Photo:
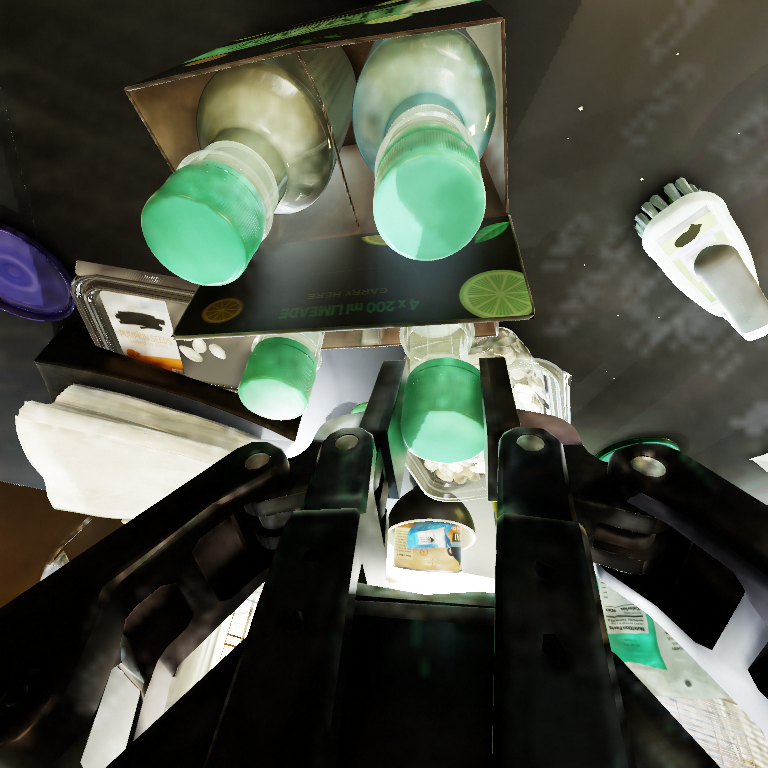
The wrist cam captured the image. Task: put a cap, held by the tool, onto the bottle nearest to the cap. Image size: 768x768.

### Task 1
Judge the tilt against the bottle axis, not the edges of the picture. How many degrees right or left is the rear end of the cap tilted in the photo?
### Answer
5.1° left.

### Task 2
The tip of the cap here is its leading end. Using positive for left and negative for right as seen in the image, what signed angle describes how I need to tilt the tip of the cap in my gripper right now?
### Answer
5.1°

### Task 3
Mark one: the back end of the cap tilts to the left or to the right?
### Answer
left

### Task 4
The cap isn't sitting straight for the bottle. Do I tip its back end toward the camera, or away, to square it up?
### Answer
Away

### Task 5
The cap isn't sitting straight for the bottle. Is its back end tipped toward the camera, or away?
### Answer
Toward

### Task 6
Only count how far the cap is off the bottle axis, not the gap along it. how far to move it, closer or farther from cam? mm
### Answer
farther, 2.5 mm

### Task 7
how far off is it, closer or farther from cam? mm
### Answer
closer, 2.5 mm

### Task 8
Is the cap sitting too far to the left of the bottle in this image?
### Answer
No

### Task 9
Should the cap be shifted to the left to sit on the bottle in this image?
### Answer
Yes

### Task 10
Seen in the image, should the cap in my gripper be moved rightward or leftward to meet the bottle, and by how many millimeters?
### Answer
Leftward, 1.8 mm
